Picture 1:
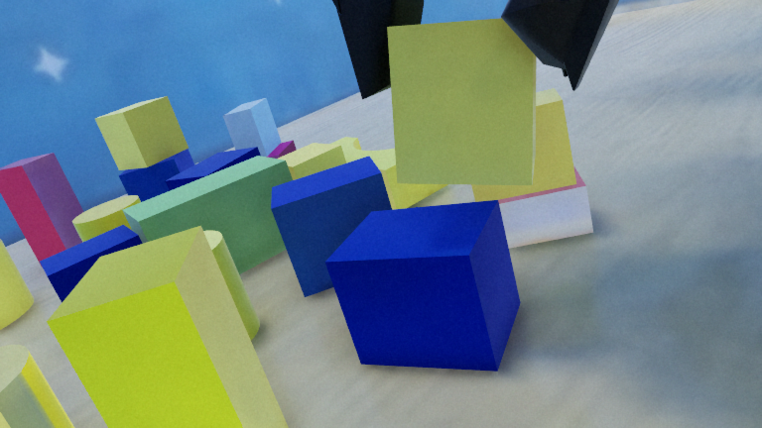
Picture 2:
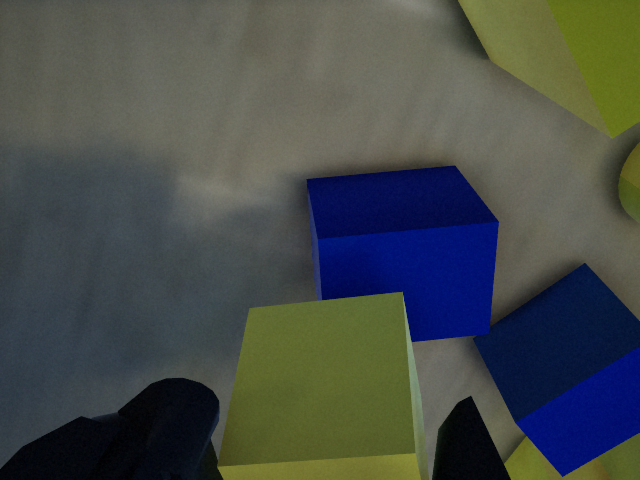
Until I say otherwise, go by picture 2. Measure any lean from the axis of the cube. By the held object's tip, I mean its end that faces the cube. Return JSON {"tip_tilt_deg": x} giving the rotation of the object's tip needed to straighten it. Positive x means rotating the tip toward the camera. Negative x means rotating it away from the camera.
{"tip_tilt_deg": -7}
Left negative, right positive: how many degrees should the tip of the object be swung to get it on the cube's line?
-11°
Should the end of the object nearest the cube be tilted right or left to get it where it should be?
left
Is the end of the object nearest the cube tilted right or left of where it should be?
right
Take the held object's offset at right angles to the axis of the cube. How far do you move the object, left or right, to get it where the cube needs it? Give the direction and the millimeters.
16.5 mm right
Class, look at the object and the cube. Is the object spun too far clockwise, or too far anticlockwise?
anticlockwise
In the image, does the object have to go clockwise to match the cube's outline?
Yes.
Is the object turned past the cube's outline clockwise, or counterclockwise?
counterclockwise
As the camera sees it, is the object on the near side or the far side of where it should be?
the far side
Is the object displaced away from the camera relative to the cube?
Yes
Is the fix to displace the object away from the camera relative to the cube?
No
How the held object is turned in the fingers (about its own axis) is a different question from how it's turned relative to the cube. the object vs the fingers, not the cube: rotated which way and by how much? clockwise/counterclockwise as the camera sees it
counterclockwise, 6°
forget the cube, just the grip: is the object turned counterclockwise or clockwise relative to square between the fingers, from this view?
counterclockwise
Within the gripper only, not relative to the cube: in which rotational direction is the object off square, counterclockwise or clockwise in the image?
Counterclockwise
